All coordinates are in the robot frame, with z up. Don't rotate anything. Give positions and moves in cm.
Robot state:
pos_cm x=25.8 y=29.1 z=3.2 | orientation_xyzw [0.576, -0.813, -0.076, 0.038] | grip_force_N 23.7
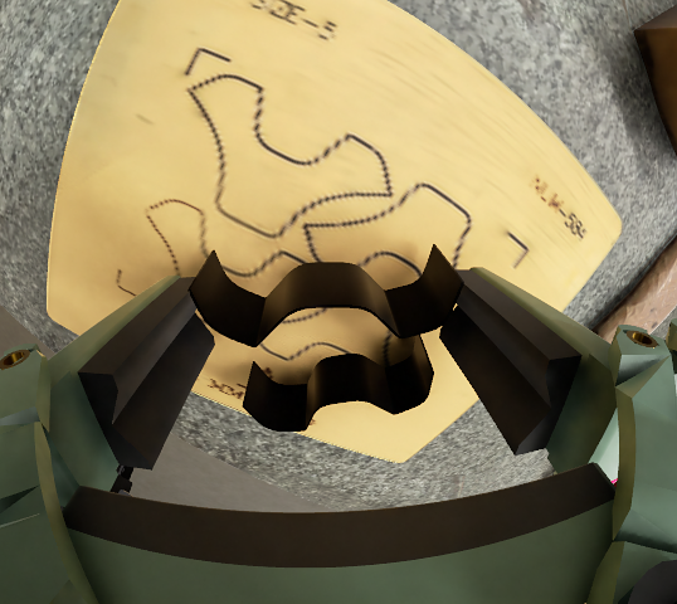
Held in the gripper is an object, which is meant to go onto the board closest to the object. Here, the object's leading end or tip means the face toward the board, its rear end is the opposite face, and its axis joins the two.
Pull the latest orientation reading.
[0.576, -0.813, -0.076, 0.038]

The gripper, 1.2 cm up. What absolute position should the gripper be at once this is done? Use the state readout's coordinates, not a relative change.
x=25.8 y=29.1 z=4.4
